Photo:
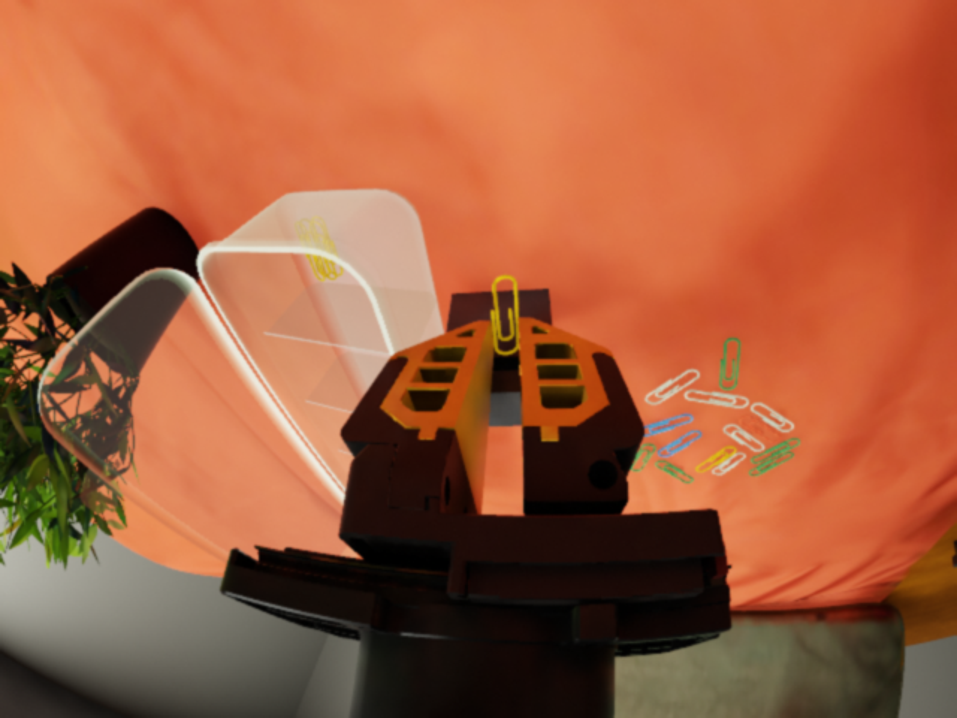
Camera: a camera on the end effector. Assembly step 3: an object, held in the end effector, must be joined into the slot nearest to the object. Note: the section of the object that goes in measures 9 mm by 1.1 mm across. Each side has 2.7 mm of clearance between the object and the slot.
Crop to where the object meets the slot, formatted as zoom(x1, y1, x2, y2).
zoom(430, 260, 580, 410)
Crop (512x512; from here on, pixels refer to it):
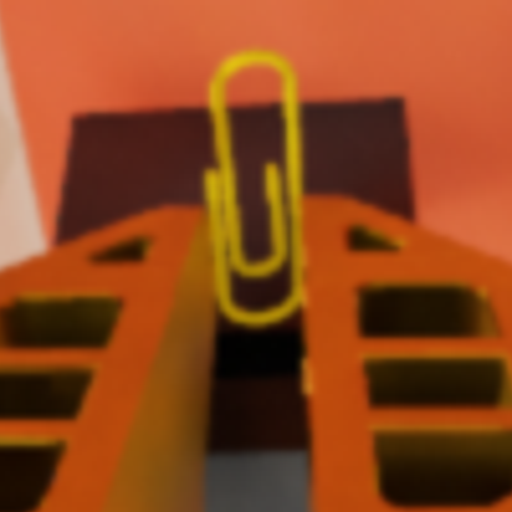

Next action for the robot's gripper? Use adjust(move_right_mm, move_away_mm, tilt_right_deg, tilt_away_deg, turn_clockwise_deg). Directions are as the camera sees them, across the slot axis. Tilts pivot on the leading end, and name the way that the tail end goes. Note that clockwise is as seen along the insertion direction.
adjust(-0.1, -0.8, 0, 1, 12)

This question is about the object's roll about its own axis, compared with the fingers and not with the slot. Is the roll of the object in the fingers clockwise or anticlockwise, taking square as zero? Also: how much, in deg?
13° anticlockwise

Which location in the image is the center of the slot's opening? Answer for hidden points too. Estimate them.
(266, 353)

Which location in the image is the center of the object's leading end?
(264, 321)

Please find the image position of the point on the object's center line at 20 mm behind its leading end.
(252, 179)

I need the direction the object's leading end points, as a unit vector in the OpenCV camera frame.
[0.11, 0.66, 0.75]

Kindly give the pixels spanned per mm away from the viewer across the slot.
7.2

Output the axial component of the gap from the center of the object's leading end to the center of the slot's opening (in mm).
4.0

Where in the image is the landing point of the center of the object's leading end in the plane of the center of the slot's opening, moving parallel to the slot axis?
(267, 348)

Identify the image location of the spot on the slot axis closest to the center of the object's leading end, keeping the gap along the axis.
(264, 327)

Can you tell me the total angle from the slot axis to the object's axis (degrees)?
1
